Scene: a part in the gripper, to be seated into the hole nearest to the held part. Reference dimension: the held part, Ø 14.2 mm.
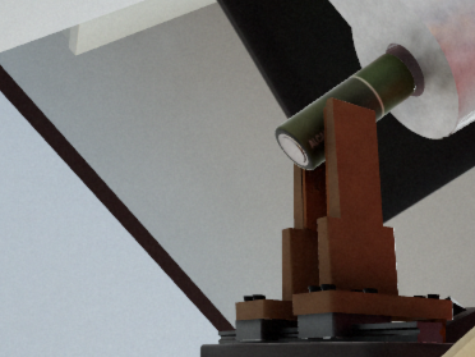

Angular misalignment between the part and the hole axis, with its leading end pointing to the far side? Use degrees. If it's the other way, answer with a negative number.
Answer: 0
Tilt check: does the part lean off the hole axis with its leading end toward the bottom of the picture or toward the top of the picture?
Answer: Up
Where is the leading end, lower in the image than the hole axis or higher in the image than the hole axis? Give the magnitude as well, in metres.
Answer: Higher, 0.0001 m
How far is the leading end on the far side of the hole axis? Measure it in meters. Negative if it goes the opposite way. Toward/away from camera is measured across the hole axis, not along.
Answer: -0.0027
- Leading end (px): [401, 72]
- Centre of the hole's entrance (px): [405, 70]
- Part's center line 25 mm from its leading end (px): [350, 108]
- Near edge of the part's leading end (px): [411, 67]
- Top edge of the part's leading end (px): [388, 52]
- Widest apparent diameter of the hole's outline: 60 px
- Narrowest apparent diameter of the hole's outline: 29 px
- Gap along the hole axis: 0.0035 m
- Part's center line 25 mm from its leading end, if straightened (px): [344, 100]
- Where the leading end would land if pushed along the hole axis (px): [409, 68]
